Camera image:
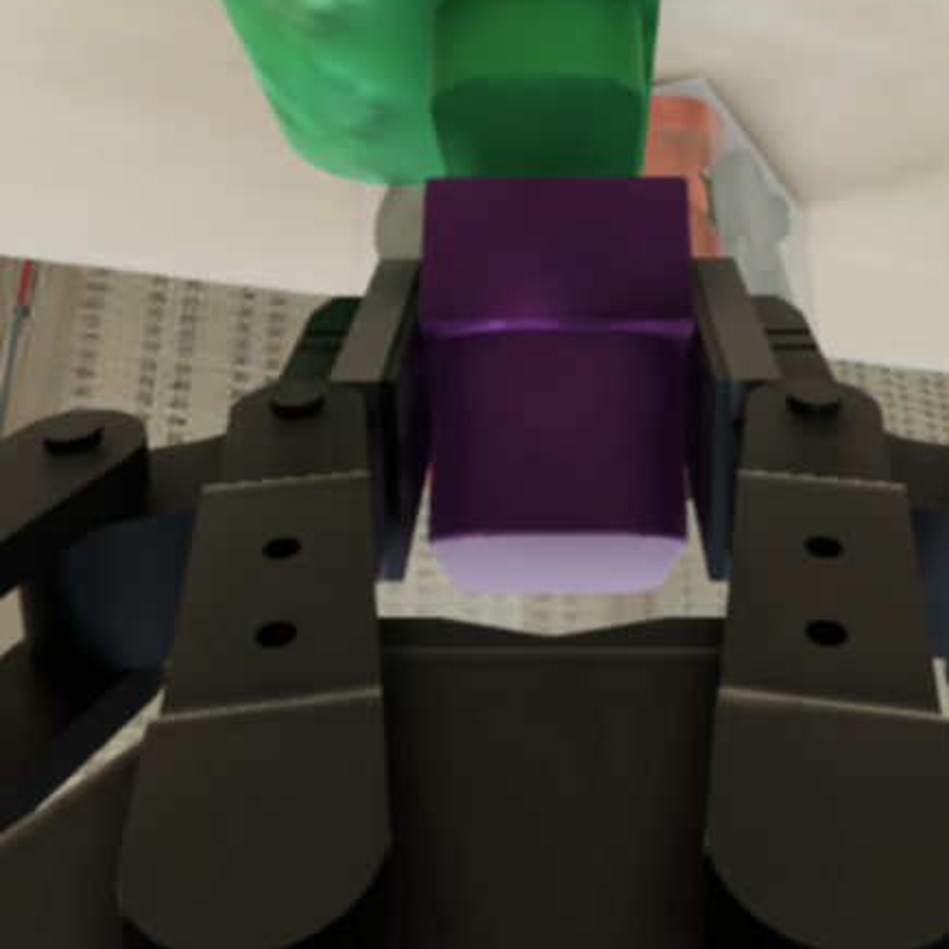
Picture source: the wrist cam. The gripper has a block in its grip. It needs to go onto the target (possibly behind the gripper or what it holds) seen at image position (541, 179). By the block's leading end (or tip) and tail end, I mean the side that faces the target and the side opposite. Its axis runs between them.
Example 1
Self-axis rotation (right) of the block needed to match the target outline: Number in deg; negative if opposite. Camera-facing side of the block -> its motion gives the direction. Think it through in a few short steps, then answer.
Across its leading end, its midline runs from (445, 268) to (667, 267)
Matched to the target, that would run from (446, 269) to (667, 266)
So it's rolled about 1° right
Answer: -1

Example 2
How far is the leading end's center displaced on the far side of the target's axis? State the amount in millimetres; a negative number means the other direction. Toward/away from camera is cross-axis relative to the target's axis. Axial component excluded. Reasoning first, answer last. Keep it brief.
Leading end at (556, 267), target at (541, 179)
Gap along the axis ≈ 12.1 mm
Pushed straight on, it lands at (555, 187)
Its miss has a component of 8.8 px away from the camera
Scale that way ≈ 2.97 px/mm
Offset = 8.8 / 2.97 = 3.0 mm
Answer: 3.0

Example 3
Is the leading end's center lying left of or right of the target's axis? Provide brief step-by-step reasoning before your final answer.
Leading end at (556, 267), target at (541, 179)
Gap along the axis ≈ 12.1 mm
Pushed straight on, it lands at (555, 187)
Its miss has a component of 13.2 px right
Scale that way ≈ 7.1 px/mm
Offset = 13.2 / 7.1 = 1.9 mm
Answer: Right

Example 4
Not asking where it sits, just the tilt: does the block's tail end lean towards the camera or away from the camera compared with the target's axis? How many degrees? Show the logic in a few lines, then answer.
If it were straight, the block would be seen about 69° from end-on
It's seen about 71° from end-on
Its tail end leans 71 - 69 = 2° away from the camera, so its leading end points towards the camera
Answer: Away, 2°

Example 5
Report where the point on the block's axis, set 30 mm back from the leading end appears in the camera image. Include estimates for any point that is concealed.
(557, 492)

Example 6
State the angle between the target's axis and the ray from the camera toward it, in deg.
65°

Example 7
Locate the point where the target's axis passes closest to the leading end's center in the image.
(542, 260)
